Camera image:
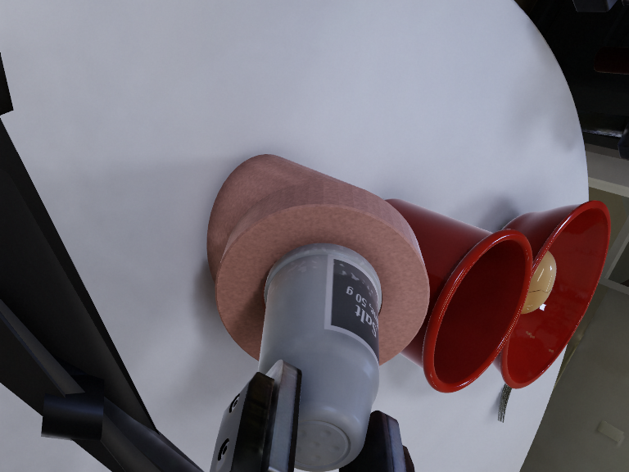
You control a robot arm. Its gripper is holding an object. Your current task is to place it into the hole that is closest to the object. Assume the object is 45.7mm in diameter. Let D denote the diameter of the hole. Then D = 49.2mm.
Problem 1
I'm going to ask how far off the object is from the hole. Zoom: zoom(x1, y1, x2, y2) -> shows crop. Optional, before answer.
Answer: zoom(110, 102, 480, 472)
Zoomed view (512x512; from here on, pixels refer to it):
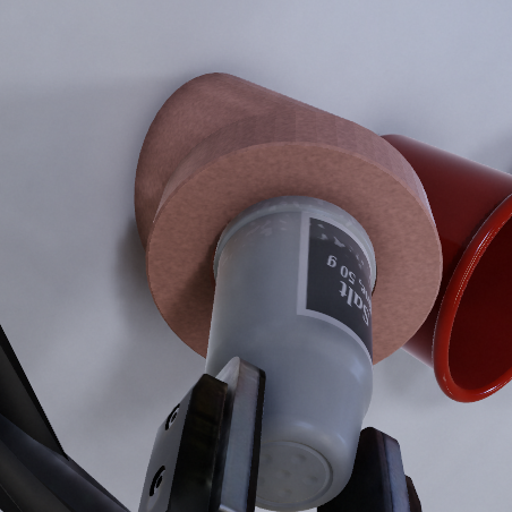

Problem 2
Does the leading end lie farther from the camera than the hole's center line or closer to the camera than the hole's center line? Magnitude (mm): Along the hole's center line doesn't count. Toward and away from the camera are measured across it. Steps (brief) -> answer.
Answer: Leading end at (295, 262), hole at (293, 275)
Gap along the axis ≈ 1.6 mm
Pushed straight in, it lands at (295, 258)
Its miss has a component of 17.0 px closer to the camera
Scale that way ≈ 2.79 px/mm
Offset = 17.0 / 2.79 = 6.1 mm
Final answer: 6.1 mm closer

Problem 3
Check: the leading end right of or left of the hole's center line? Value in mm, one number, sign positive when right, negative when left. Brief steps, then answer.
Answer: Leading end at (295, 262), hole at (293, 275)
Gap along the axis ≈ 1.6 mm
Pushed straight in, it lands at (295, 258)
Its miss has a component of 1.5 px right
Scale that way ≈ 3.42 px/mm
Offset = 1.5 / 3.42 = 0.4 mm
Final answer: 0.4
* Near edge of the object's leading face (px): (296, 193)
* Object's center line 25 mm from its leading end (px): (291, 318)
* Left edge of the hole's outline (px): (209, 274)
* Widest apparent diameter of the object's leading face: 159 px
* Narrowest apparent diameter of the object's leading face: 129 px
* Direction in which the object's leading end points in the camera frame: [0.05, -0.49, 0.87]
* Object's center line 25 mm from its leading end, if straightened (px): (294, 318)
